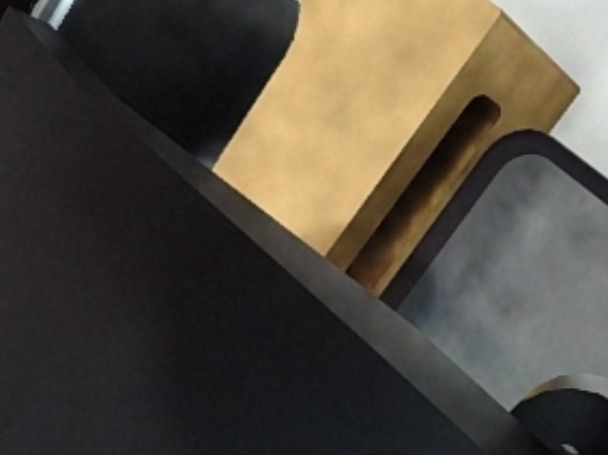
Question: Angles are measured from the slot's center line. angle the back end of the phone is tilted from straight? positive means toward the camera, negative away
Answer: +9°

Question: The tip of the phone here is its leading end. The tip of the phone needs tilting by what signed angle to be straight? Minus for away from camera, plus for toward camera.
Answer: +9°

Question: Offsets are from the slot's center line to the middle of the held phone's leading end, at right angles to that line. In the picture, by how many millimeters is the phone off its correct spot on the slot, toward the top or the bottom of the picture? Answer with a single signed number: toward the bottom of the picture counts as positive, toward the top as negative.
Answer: -4.3 mm

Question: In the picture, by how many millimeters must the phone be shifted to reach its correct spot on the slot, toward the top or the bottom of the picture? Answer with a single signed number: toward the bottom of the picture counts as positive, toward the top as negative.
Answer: +4.3 mm

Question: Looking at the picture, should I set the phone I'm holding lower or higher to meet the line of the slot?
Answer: lower
